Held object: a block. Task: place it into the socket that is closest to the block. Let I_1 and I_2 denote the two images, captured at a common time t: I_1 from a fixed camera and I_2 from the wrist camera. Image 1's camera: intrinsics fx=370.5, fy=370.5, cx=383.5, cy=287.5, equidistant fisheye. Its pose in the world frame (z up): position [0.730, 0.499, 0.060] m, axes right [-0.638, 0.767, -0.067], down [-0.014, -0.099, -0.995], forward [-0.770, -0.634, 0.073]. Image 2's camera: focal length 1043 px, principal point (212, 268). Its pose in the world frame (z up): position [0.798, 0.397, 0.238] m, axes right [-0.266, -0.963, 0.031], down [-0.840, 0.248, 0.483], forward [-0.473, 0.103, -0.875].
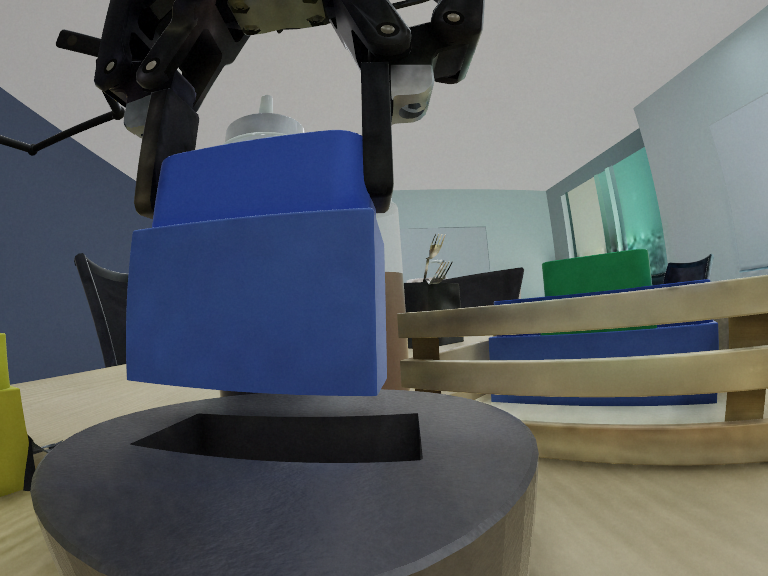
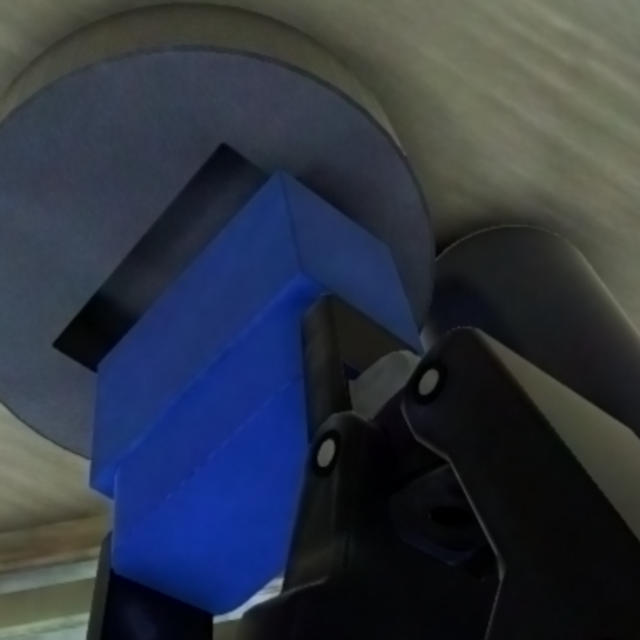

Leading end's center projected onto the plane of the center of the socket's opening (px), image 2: (236, 283)
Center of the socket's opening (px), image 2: (190, 287)
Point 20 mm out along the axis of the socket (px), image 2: (191, 334)

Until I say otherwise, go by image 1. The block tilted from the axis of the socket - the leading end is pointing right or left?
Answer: Left

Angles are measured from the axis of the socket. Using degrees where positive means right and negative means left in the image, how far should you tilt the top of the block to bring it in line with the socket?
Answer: -4°
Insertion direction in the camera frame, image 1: [0.07, 1.00, -0.07]
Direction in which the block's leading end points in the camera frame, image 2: [-0.05, -0.54, 0.84]
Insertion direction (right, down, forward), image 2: [-0.03, -0.48, 0.88]
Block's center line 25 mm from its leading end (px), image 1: (257, 283)

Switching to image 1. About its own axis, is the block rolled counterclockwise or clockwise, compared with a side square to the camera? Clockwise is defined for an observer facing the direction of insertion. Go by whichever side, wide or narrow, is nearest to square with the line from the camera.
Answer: Clockwise
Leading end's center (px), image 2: (238, 308)
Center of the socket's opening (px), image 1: (279, 434)

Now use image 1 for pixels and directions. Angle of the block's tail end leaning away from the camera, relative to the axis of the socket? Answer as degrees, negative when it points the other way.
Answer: 2

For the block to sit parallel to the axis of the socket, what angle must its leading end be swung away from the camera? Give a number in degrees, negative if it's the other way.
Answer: 2
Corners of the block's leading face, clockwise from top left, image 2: (279, 167), (389, 247), (203, 428), (96, 366)

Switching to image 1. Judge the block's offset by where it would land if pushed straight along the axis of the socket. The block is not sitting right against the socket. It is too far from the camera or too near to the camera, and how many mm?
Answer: Too far from the camera, by 9.8 mm.

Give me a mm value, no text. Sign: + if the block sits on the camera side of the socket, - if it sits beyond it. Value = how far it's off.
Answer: -9.8
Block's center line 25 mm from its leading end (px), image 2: (247, 381)
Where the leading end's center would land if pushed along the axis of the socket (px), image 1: (263, 425)
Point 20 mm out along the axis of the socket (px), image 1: (270, 349)
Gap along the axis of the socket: 11.1 mm
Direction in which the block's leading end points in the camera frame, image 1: [0.02, 0.99, -0.12]
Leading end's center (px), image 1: (258, 382)
